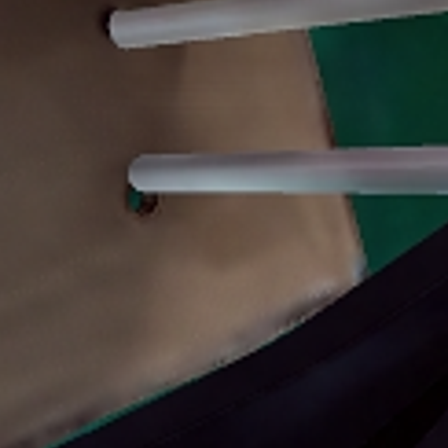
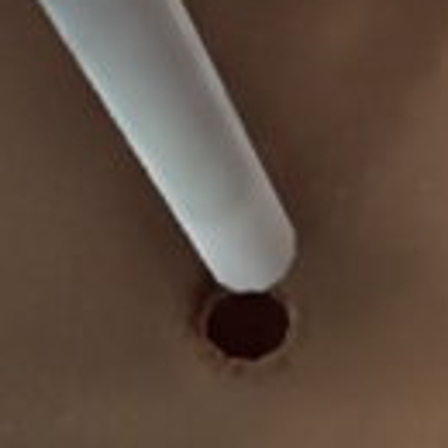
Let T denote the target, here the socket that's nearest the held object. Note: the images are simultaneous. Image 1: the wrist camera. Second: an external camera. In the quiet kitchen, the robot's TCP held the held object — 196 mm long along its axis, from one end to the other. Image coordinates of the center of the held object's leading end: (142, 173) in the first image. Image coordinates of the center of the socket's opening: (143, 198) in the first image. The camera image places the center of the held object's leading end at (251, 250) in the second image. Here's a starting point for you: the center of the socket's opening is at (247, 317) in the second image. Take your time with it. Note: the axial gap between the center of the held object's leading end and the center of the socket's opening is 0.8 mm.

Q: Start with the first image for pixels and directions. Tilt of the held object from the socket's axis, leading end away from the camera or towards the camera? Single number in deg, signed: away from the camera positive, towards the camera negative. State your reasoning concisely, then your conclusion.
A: Leading end at (142, 173)
50 mm back along its center line: (355, 170)
If it were straight, that would be at (400, 170)
The difference has a component of 42.6 px towards the camera
At about 6.89 px/mm, that's 42.6 / 6.89 = 6.2 mm
Its back end leans asin(6.2 / 50) = 7° that way, so its leading end points away from the camera
So: 7
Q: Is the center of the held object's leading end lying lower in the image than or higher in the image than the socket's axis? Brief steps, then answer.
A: Leading end at (142, 173), socket at (143, 198)
Gap along the axis ≈ 0.8 mm
Pushed straight in, it lands at (138, 173)
Its miss has a component of 24.7 px up in the image
Scale that way ≈ 7.56 px/mm
Offset = 24.7 / 7.56 = 3.3 mm
So: higher
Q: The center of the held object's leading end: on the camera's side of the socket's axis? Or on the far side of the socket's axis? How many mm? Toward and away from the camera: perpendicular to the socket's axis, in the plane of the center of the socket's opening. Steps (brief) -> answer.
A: Leading end at (142, 173), socket at (143, 198)
Gap along the axis ≈ 0.8 mm
Pushed straight in, it lands at (138, 173)
Its miss has a component of 5.4 px towards the camera
Scale that way ≈ 6.34 px/mm
Offset = 5.4 / 6.34 = 0.9 mm
So: camera's side, 0.9 mm
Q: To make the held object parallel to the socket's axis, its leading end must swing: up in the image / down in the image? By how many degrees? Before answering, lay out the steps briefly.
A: Leading end at (142, 173)
50 mm back along its center line: (355, 170)
If it were straight, that would be at (400, 170)
The difference has a component of 0.9 px down in the image
At about 9.3 px/mm, that's 0.9 / 9.3 = 0.1 mm
Its back end leans asin(0.1 / 50) = 0° that way
So: 0°
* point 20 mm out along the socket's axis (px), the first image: (235, 198)
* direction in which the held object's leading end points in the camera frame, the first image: [-0.57, 0.04, 0.82]
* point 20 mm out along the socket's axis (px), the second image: (239, 236)
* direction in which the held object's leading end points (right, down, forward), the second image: [0.04, 0.27, 0.96]
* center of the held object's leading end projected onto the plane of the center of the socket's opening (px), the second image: (251, 253)
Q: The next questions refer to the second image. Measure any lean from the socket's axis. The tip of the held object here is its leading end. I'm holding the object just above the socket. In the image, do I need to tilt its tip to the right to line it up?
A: No
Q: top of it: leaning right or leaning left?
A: left
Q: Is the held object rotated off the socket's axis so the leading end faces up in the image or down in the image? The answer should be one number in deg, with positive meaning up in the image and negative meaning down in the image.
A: -2
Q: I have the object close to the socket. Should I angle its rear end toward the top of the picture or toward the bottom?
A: Bottom
